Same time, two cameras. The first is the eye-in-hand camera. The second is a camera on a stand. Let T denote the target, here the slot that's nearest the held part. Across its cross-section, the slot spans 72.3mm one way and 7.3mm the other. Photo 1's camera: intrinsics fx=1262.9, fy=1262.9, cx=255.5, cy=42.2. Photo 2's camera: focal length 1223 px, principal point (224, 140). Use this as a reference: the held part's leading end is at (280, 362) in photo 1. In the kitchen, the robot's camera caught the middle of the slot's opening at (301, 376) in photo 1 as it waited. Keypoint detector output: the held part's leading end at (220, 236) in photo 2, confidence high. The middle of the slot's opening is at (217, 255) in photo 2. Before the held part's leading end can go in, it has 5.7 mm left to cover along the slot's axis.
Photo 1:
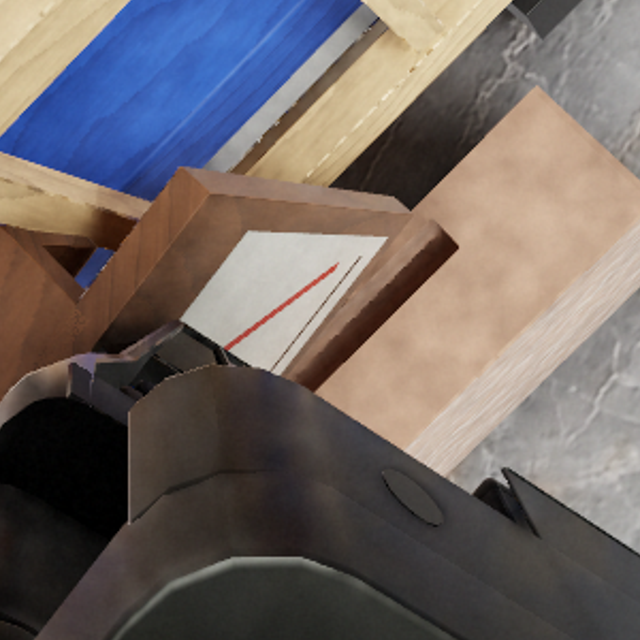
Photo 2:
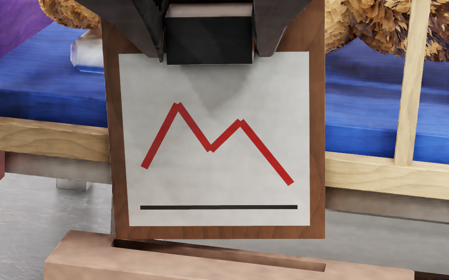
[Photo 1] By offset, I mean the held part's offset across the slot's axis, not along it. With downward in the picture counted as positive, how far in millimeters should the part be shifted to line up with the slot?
+2.0 mm
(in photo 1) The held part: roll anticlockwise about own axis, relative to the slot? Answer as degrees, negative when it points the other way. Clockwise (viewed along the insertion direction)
6
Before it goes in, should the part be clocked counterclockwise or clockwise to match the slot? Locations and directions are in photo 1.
clockwise
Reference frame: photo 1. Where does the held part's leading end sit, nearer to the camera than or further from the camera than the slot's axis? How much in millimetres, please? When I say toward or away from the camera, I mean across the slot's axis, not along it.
2.0 mm further
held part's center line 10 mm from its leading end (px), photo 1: (258, 366)
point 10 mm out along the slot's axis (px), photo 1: (281, 374)
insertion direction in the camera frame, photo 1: [0.38, 0.26, 0.89]
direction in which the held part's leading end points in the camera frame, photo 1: [0.38, 0.15, 0.91]
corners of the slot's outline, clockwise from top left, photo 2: (114, 238), (326, 263), (324, 272), (109, 246)
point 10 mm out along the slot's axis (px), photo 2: (219, 227)
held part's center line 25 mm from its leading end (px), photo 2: (217, 167)
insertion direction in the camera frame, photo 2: [-0.06, 0.95, 0.30]
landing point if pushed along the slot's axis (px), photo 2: (219, 252)
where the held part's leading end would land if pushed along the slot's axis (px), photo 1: (292, 363)
